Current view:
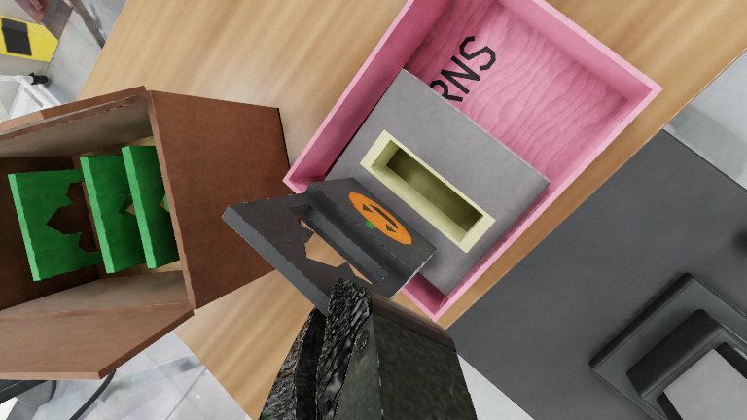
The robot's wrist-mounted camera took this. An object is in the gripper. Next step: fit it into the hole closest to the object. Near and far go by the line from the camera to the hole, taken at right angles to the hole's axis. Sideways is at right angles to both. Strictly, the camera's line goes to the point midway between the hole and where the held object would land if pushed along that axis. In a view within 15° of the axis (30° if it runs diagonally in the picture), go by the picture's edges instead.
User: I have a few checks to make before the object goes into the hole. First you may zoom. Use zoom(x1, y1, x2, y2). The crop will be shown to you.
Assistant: zoom(240, 60, 600, 420)
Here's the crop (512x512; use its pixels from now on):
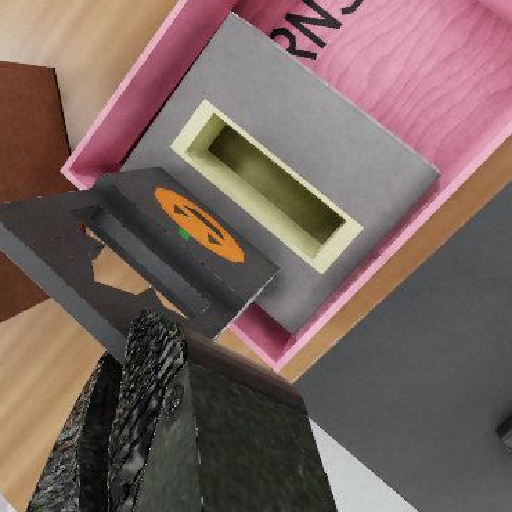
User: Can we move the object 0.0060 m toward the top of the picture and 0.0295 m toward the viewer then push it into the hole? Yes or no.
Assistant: Yes. It's already straight, so go ahead.
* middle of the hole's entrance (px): (262,185)
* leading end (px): (205,232)
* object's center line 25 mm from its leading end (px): (184,242)
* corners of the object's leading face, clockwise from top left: (160,165), (280,268), (252,301), (135,199)
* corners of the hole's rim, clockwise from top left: (213,112), (347,220), (312,260), (184,153)
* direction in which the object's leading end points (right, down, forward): [0.34, -0.12, 0.93]
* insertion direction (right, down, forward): [0.33, -0.14, 0.93]
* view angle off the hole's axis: 14°
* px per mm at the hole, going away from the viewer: 2.5
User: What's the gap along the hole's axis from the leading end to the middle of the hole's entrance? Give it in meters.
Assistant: Can't tell exactly when looking along the axis: roughly 0.0000 to 0.0230 m. A look from the side would settle it.
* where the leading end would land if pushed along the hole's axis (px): (206,232)
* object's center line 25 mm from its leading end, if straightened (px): (185,244)
